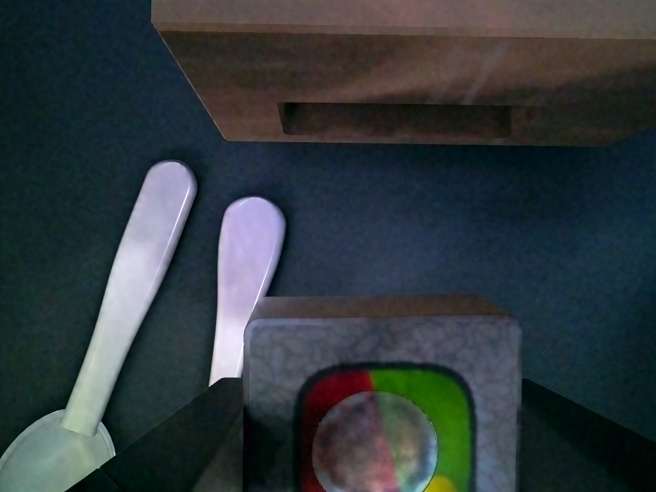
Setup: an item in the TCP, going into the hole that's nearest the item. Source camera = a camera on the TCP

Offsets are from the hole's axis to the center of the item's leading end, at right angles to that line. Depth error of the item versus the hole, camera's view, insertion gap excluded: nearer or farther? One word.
nearer
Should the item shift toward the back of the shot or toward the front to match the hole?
Toward the back
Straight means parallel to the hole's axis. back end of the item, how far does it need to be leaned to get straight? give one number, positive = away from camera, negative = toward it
-7°
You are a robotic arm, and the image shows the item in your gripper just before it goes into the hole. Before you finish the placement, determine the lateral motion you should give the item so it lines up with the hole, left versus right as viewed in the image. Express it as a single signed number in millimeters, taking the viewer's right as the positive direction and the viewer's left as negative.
+3.9 mm
